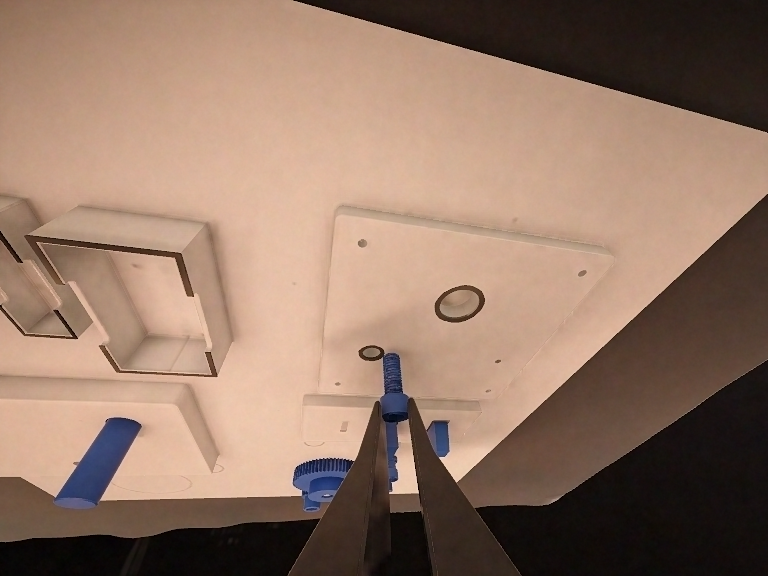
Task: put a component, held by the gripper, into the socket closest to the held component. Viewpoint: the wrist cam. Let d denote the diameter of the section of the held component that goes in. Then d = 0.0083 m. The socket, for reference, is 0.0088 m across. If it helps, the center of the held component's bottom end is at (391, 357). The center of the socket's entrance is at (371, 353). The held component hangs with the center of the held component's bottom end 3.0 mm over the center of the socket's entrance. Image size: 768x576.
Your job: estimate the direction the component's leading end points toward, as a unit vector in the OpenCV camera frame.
[-0.05, -0.73, 0.69]
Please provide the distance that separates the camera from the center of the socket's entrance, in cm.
14.4 cm
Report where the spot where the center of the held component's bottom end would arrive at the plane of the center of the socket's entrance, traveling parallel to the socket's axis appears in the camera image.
(390, 352)
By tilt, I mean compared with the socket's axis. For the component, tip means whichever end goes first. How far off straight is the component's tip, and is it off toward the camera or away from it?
6°, toward the camera
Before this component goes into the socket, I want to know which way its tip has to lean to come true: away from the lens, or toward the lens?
Away from the lens
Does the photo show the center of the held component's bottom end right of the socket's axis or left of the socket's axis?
right
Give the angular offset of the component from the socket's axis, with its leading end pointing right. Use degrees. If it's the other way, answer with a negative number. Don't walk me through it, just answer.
1
